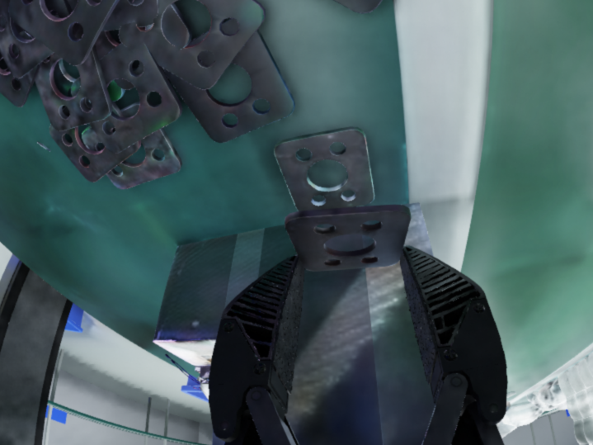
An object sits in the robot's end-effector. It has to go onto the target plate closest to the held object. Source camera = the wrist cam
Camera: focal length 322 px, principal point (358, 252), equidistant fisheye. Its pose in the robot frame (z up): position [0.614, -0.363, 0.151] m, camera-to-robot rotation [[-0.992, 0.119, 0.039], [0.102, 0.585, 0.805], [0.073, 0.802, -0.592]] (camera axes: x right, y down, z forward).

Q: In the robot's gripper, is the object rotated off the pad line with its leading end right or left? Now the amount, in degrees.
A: Hard to tell from this view: probably between 9° left and 28° right. I'd look again from closer, or from another side.
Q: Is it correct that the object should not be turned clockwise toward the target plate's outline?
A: Yes
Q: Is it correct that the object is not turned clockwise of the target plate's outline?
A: No
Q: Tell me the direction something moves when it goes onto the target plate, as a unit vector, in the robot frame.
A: [0.00, 0.00, -1.00]
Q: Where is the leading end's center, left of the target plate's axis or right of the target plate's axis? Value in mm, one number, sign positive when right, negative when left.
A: 10.1
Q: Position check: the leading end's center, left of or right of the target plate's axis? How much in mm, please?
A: right, 10.1 mm
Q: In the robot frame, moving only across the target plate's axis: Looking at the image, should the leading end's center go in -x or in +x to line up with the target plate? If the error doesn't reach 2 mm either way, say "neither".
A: +x
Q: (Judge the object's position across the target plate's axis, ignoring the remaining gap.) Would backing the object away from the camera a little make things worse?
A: No
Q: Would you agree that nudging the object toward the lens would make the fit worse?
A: Yes
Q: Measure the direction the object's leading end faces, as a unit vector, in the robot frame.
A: [-0.02, -0.22, -0.98]
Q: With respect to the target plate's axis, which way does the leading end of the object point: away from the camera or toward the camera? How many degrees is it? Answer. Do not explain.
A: toward, 13°
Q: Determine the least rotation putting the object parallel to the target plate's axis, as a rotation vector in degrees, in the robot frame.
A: [13, -1, 0]
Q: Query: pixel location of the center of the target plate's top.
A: (327, 176)
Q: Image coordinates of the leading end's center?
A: (349, 240)
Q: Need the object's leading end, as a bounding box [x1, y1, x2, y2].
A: [280, 203, 412, 267]
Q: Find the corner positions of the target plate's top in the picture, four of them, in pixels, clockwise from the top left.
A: (269, 145), (364, 126), (376, 204), (298, 216)
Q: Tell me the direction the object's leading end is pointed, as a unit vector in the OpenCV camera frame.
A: [-0.07, -0.91, 0.40]
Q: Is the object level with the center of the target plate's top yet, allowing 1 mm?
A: no
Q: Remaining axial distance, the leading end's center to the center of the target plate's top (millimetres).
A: 54.0 mm
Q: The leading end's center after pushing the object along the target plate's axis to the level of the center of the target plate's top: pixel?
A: (344, 168)
